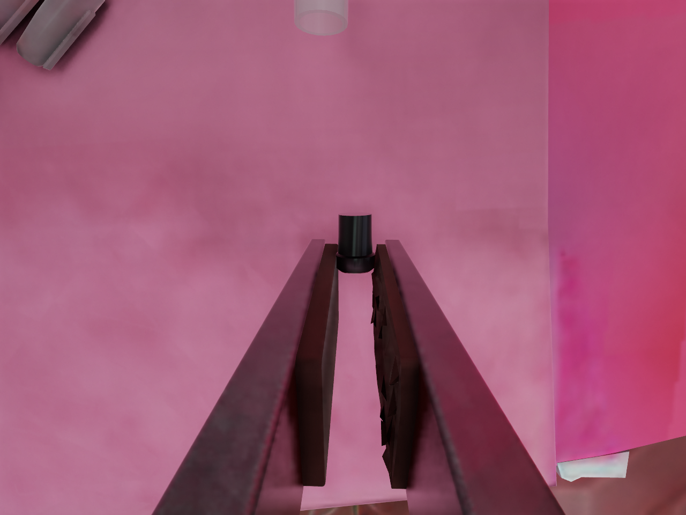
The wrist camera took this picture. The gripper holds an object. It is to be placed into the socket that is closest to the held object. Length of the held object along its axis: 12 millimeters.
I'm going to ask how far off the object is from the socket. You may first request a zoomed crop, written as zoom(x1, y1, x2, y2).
zoom(160, 0, 510, 350)
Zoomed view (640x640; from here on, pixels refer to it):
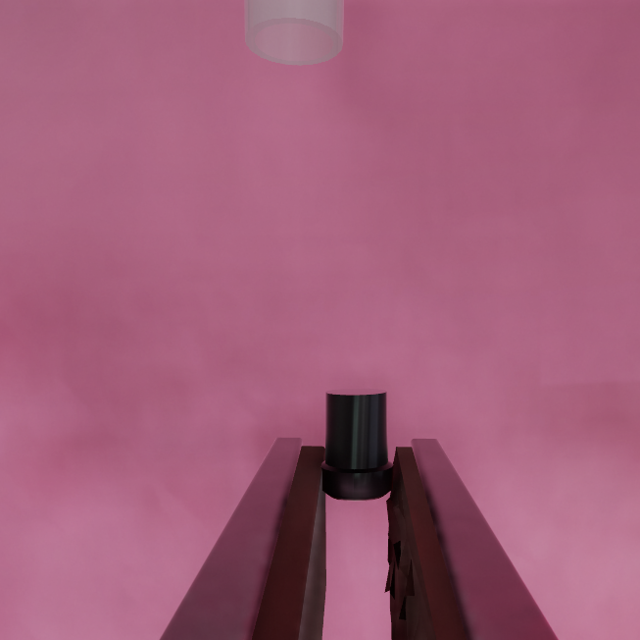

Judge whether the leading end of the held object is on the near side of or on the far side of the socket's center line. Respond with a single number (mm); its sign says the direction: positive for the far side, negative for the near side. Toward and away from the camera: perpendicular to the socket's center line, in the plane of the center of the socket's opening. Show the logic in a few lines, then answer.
Leading end at [356, 391], socket at [294, 43]
Gap along the axis ≈ 33.9 mm
Pushed straight in, it lands at [364, 54]
Its miss has a component of 9.1 px to the far side
Scale that way ≈ 4.77 px/mm
Offset = 9.1 / 4.77 = 1.9 mm
Answer: 1.9

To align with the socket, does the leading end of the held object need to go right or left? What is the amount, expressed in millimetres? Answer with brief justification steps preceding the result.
Leading end at [356, 391], socket at [294, 43]
Gap along the axis ≈ 33.9 mm
Pushed straight in, it lands at [364, 54]
Its miss has a component of 71.1 px right
Scale that way ≈ 10.06 px/mm
Offset = 71.1 / 10.06 = 7.1 mm
Answer: 7.1 mm left

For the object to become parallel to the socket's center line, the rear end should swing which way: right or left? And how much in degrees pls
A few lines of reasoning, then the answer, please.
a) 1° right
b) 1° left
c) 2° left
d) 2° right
Leading end at [356, 391]
10 mm back along its center line: [356, 476]
If it were straight, that would be at [353, 477]
The difference has a component of 2.9 px right
At about 8.5 px/mm, that's 2.9 / 8.5 = 0.3 mm
Its rear end leans asin(0.3 / 10) = 2° that way, so its leading end points left
Answer: c
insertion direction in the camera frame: [0.02, -0.98, -0.22]
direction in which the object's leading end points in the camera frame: [-0.02, -0.97, -0.24]
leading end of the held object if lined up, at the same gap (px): [292, 391]
